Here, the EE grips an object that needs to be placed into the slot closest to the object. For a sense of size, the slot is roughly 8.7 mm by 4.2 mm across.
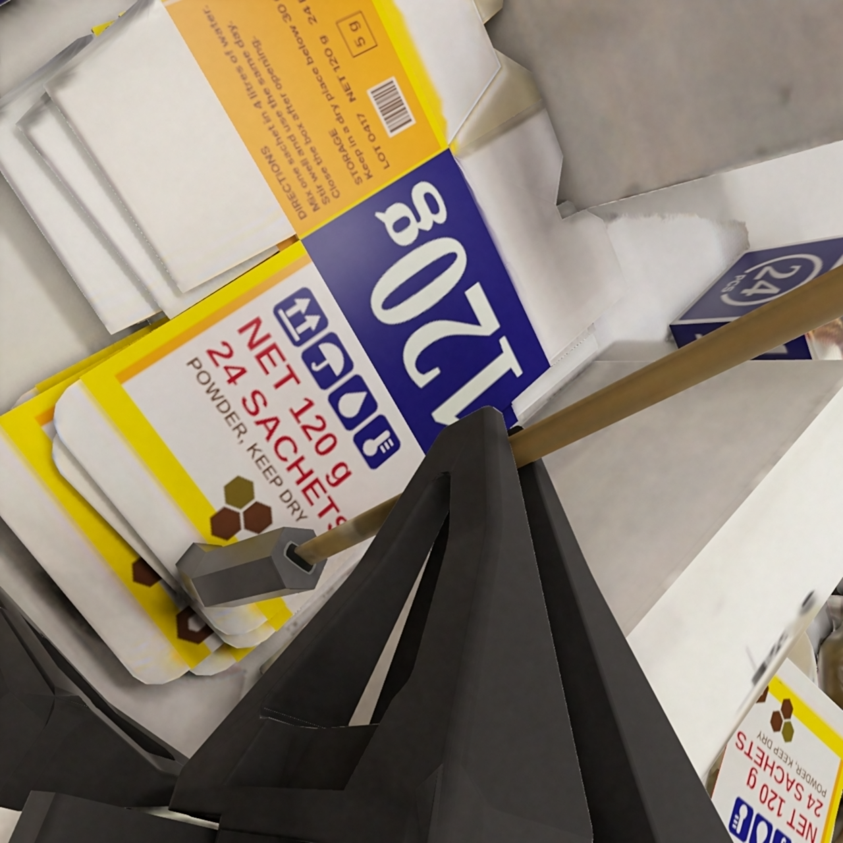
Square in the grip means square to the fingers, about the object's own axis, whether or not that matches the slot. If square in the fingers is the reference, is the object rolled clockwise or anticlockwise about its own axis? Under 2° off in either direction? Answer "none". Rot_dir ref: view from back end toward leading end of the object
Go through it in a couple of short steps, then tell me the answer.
Across its leading end, its midline runs from [294, 548] to [313, 563]
Square in the fingers, that would run from [293, 551] to [314, 560]
So it's rolled about 14° clockwise
So: Clockwise
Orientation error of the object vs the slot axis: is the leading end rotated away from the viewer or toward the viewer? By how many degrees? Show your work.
If it were straight, the object would be seen about 38° from end-on
It's seen about 34° from end-on
Its back end leans 38 - 34 = 4° toward the viewer, so its leading end points away from the viewer
So: 4° away
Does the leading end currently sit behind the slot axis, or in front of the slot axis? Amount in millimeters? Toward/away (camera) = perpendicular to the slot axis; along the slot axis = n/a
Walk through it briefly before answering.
Leading end at [304, 556], slot at [300, 557]
Gap along the axis ≈ 1.1 mm
Pushed straight in, it lands at [301, 556]
Its miss has a component of 1.8 px away from the viewer
Scale that way ≈ 3.23 px/mm
Offset = 1.8 / 3.23 = 0.6 mm
So: 0.6 mm behind
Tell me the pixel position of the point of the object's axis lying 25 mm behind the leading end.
[361, 527]
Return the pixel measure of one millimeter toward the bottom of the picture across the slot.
4.0
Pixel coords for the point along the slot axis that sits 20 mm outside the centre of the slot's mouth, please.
[351, 543]
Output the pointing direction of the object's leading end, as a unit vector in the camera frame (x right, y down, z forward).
[-0.63, 0.39, 0.67]
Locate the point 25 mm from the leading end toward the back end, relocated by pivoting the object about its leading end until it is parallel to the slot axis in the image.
[370, 538]
